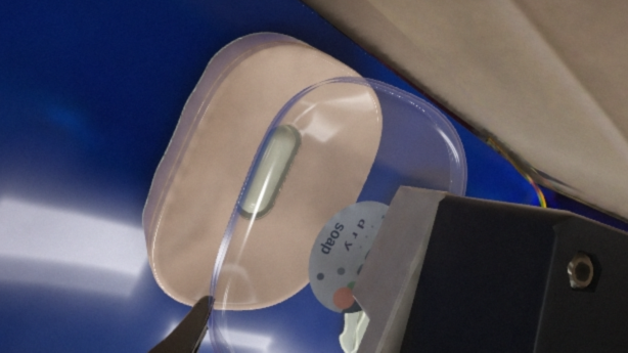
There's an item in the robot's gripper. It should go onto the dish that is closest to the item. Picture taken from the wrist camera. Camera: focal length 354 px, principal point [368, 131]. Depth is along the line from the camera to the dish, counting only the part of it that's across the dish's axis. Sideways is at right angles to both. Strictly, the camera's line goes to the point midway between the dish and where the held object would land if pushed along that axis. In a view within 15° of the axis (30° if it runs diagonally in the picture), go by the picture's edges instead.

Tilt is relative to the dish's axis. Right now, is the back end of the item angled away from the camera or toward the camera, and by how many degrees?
Toward the camera, 23 degrees

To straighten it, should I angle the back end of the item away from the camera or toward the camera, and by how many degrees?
Away from the camera, 23 degrees

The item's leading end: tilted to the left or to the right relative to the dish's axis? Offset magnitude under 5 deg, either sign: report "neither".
neither

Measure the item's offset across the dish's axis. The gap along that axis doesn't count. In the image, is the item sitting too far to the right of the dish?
Yes

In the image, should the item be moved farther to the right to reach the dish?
No

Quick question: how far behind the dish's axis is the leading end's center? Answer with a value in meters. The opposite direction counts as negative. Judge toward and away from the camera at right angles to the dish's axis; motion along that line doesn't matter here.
+0.0222

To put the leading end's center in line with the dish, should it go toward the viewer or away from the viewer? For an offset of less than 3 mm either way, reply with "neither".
Toward
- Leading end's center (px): [342, 228]
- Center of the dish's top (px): [281, 187]
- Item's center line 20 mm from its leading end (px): [351, 241]
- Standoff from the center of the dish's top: 0.0250 m
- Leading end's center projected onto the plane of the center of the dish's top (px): [320, 204]
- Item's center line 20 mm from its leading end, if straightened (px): [364, 252]
